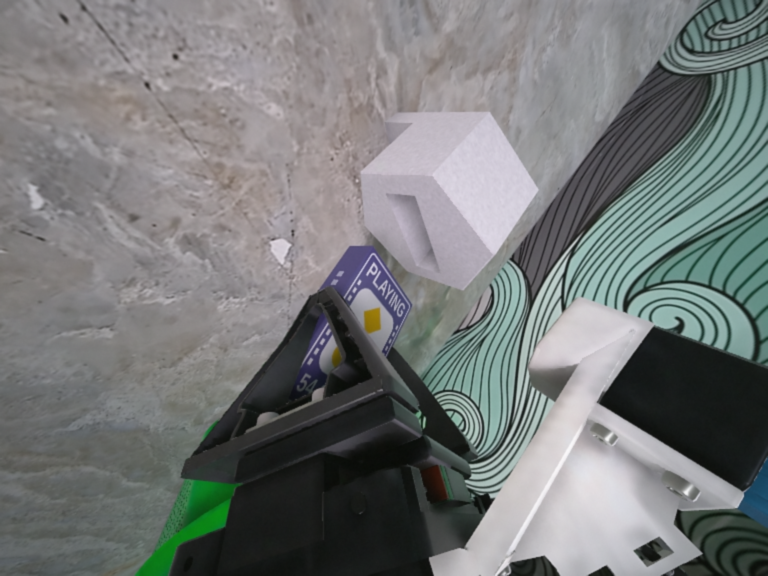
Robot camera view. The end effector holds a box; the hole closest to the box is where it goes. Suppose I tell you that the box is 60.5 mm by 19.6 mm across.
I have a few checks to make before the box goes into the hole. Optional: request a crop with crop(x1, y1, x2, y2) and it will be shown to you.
crop(170, 170, 460, 460)
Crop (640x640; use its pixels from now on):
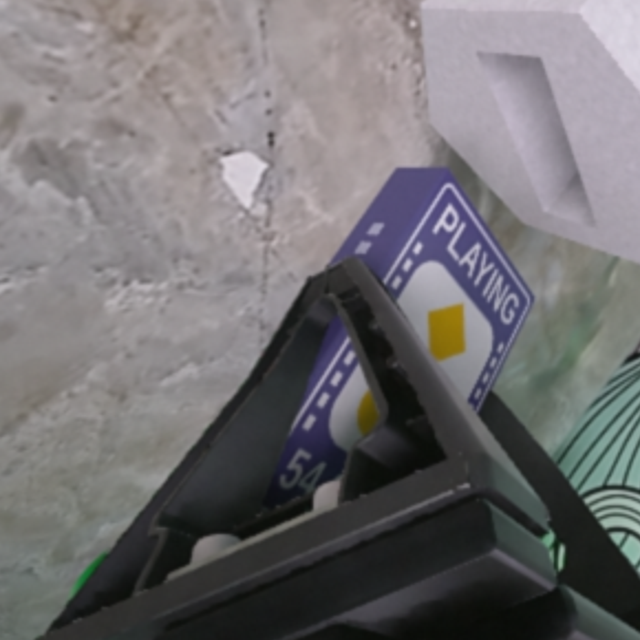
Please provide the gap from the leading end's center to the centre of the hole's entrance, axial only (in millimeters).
28
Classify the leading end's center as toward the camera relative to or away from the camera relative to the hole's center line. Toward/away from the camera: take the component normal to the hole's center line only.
Away
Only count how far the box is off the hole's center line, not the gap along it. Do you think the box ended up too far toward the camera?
No
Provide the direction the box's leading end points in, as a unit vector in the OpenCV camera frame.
[0.44, -0.79, 0.43]
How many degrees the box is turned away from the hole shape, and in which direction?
5° counterclockwise
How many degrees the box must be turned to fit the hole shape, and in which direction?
5° clockwise
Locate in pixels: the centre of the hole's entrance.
(542, 148)
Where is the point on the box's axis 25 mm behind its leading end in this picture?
(433, 305)
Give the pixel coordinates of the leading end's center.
(472, 237)
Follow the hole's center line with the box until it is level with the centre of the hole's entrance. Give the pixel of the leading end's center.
(524, 175)
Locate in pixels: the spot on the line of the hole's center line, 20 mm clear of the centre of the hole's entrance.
(501, 197)
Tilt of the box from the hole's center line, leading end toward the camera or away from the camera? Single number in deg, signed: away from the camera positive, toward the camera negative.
8
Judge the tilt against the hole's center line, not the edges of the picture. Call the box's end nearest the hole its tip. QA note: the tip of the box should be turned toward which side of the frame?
Right
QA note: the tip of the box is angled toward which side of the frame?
Left
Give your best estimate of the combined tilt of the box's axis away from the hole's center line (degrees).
12
